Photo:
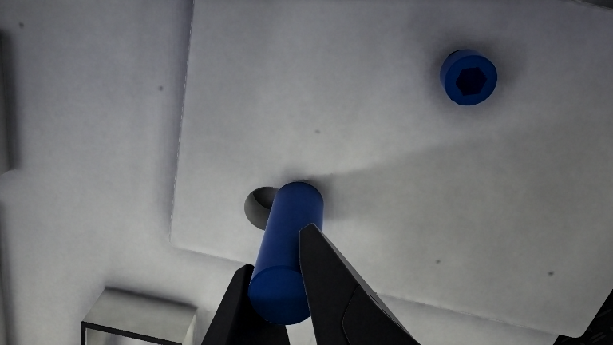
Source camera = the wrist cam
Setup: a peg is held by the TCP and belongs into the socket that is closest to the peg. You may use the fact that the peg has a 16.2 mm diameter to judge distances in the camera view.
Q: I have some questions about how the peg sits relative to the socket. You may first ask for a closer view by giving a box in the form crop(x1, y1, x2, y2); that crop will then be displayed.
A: crop(140, 85, 400, 345)
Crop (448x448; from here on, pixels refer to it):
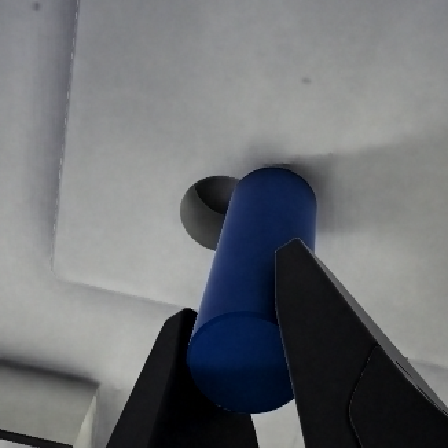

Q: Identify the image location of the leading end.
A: [273, 206]

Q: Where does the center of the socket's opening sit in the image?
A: [223, 215]

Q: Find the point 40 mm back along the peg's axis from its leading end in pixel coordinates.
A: [253, 326]

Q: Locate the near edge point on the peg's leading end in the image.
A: [283, 167]

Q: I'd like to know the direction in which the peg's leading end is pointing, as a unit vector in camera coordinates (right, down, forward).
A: [0.06, -0.37, 0.93]

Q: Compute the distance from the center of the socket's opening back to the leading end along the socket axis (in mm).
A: 2 mm

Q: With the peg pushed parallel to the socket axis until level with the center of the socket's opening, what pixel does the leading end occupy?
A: [274, 201]

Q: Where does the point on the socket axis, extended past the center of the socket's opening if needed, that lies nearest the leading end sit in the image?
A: [222, 220]

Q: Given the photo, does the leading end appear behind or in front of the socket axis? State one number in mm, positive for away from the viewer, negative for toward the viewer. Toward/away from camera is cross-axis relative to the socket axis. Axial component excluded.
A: -6

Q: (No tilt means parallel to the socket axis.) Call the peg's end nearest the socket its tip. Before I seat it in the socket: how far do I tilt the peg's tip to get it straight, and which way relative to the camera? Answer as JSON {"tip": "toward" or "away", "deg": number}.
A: {"tip": "toward", "deg": 5}

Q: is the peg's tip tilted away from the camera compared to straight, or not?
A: yes
